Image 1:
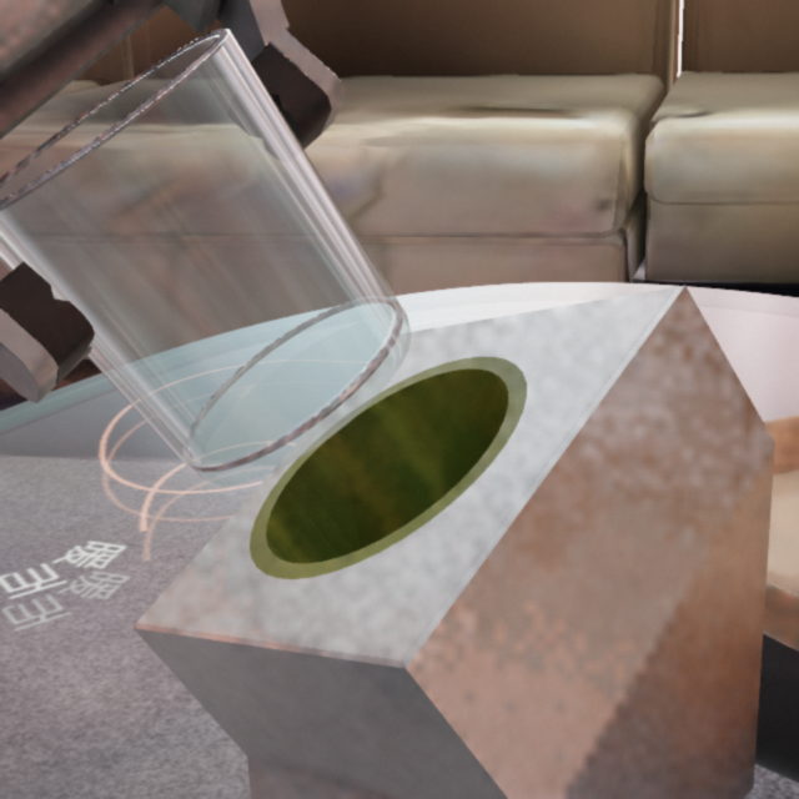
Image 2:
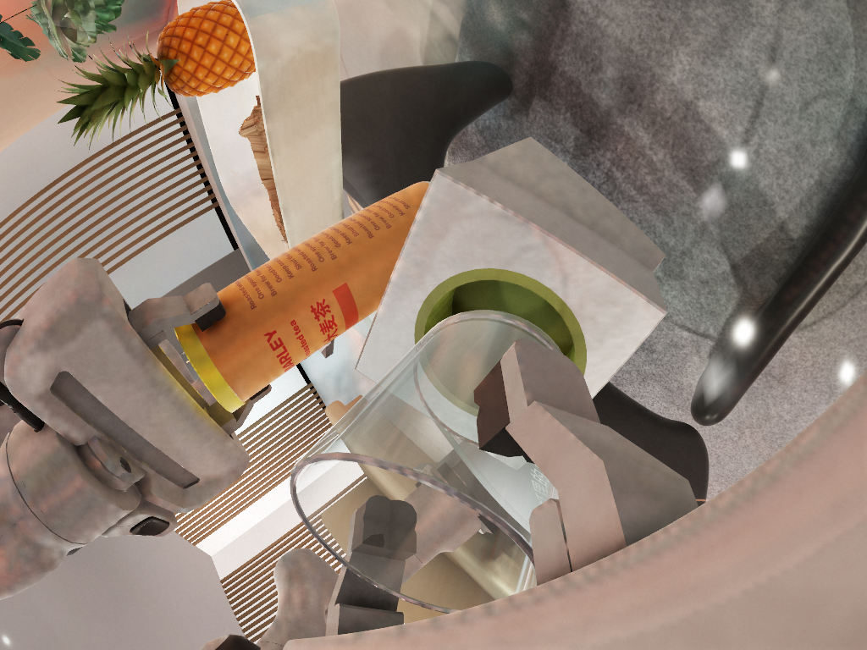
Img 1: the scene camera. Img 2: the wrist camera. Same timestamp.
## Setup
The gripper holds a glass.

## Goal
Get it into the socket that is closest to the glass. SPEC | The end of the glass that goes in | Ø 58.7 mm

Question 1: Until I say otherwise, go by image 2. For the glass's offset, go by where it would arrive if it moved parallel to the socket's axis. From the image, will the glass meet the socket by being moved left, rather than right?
Yes
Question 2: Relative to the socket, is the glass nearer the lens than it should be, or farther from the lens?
Nearer
